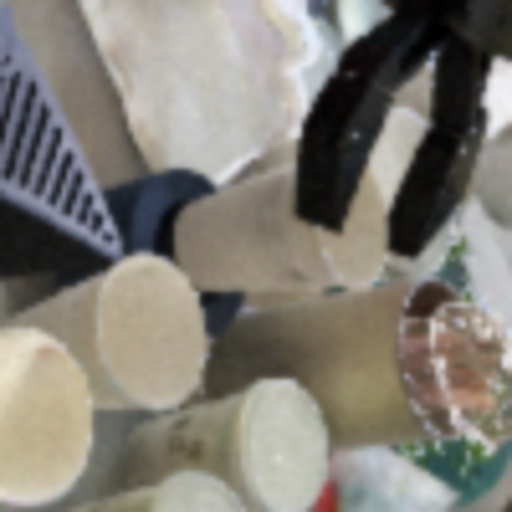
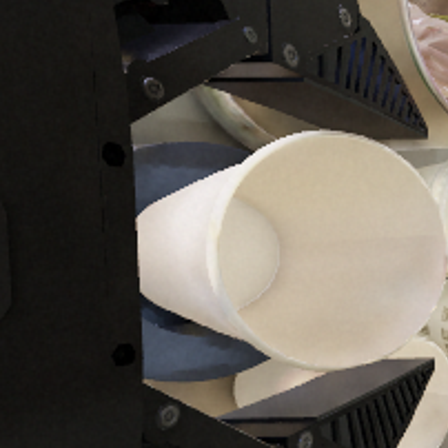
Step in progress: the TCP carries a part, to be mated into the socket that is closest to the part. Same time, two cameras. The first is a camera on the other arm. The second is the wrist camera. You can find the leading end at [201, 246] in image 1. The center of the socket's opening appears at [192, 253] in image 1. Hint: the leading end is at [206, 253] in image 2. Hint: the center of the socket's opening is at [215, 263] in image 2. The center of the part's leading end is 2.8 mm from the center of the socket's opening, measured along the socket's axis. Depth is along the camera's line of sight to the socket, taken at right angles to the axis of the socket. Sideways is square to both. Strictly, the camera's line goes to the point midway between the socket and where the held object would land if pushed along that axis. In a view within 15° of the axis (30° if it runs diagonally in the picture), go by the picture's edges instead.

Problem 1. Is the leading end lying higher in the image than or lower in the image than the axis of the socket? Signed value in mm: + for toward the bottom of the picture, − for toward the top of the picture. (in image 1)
-2.8

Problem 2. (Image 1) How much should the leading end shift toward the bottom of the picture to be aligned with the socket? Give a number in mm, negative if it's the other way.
2.8

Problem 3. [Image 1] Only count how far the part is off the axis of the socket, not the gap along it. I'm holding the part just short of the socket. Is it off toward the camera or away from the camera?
It's off away from the camera.

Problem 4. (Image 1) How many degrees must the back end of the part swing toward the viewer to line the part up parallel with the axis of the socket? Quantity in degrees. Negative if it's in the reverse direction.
3.8

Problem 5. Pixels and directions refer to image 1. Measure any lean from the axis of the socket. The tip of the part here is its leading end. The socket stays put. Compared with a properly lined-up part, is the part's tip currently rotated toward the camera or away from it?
The tip is rotated 3.8° toward the camera.

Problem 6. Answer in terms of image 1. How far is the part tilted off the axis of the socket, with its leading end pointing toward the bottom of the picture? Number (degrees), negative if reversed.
-1.2

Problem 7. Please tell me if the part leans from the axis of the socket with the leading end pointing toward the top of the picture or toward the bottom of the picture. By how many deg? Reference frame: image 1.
up, 1.2°
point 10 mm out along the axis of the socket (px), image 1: [205, 250]
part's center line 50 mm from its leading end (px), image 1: [273, 231]
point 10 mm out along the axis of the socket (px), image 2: [227, 264]
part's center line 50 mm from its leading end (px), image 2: [272, 252]
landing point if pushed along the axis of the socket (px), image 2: [203, 253]
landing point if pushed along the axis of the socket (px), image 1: [197, 247]

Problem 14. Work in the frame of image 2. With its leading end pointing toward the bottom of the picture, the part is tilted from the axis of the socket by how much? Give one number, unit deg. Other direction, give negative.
3.9
